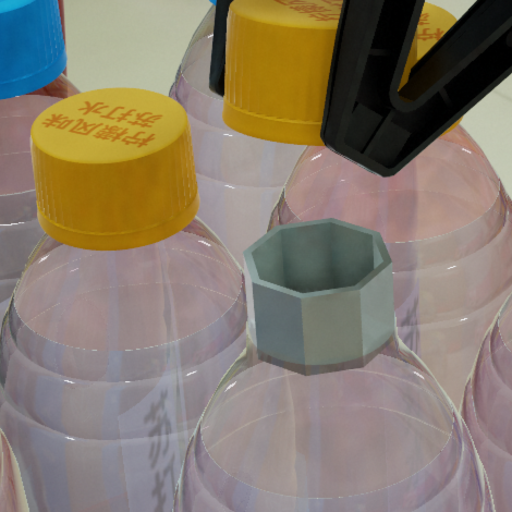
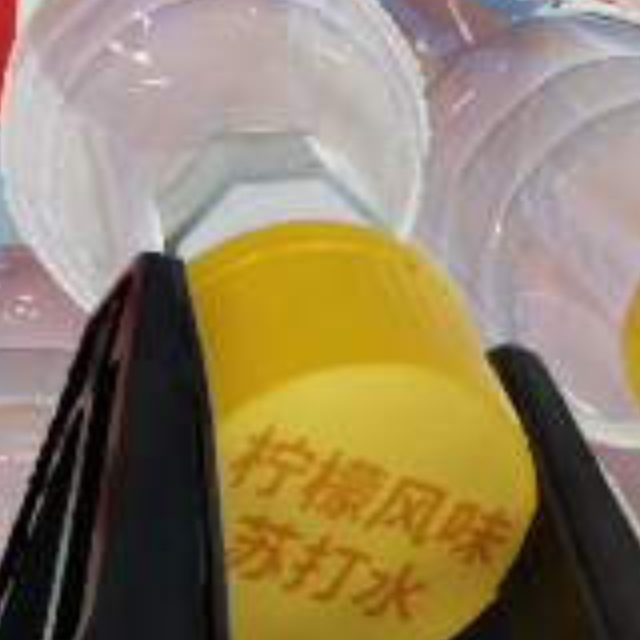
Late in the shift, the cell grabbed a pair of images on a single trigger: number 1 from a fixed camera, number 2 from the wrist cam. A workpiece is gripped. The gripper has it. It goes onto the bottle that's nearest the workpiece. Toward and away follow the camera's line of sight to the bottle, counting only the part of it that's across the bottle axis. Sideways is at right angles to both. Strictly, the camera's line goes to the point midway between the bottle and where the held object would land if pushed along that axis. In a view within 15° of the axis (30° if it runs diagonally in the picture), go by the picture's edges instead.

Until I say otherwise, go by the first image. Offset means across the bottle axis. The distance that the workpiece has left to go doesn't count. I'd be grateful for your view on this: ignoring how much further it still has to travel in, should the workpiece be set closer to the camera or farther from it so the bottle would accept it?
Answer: farther
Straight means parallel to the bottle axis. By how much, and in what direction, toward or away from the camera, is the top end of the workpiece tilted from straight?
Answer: 13° away from the camera
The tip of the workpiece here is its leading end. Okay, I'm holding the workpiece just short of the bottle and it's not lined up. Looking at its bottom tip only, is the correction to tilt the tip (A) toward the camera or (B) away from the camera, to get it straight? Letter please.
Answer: B
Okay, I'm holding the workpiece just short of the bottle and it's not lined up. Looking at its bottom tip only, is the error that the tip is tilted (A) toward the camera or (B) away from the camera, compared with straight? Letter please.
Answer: A
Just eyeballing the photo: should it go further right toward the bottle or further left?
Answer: It should go further left.
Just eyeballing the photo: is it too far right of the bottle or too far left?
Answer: It's too far right.
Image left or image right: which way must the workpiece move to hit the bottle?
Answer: Image left
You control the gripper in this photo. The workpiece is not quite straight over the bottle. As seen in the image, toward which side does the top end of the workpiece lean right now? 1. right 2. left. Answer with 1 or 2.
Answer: 1
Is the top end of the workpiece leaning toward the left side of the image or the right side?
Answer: Right side
